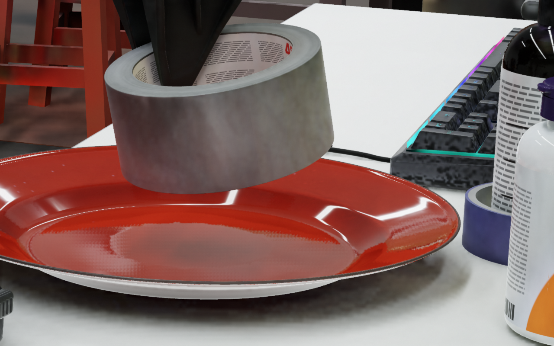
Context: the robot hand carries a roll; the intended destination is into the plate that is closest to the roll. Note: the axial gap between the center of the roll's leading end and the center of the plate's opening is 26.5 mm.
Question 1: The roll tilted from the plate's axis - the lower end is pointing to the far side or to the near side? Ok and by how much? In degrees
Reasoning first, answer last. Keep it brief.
If it were straight, the roll would be seen about 77° from end-on
It's seen about 70° from end-on
Its tail end leans 77 - 70 = 7° to the near side, so its lower end points to the far side
Answer: Far side, 7°

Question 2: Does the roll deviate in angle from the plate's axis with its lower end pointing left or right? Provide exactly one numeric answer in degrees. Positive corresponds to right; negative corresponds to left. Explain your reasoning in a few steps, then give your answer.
Lower end at (227, 151)
30 mm back along its center line: (217, 93)
If it were straight, that would be at (230, 90)
The difference has a component of 12.2 px left
At about 2.1 px/mm, that's 12.2 / 2.1 = 5.8 mm
Its tail end leans asin(5.8 / 30) = 11° that way, so its lower end points right
Answer: 11

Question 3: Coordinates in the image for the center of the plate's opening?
(192, 204)

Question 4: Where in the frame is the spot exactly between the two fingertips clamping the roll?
(166, 92)

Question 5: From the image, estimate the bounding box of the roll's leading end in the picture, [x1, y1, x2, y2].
[121, 112, 333, 194]

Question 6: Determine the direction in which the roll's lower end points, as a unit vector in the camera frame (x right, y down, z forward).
[0.15, 0.92, 0.36]

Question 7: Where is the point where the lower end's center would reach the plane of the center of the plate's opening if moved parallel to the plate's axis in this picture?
(225, 204)

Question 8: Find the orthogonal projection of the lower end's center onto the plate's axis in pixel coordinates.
(194, 150)

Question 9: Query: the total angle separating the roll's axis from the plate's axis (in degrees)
14°
